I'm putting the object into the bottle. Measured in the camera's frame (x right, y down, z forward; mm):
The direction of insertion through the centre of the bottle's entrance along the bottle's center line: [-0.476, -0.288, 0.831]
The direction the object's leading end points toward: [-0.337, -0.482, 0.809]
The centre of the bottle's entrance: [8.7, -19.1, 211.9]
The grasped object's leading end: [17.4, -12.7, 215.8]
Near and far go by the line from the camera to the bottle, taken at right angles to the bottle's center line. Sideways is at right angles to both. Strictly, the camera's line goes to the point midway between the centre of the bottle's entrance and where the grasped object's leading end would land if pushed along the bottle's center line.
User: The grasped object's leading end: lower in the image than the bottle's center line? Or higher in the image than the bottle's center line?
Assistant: Lower
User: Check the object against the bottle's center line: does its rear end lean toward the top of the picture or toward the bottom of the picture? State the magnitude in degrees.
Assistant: 13.6° down
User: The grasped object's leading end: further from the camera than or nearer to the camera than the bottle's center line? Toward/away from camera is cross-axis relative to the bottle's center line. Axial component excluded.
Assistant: Further
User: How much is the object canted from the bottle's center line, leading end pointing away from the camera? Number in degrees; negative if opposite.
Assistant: 2.5
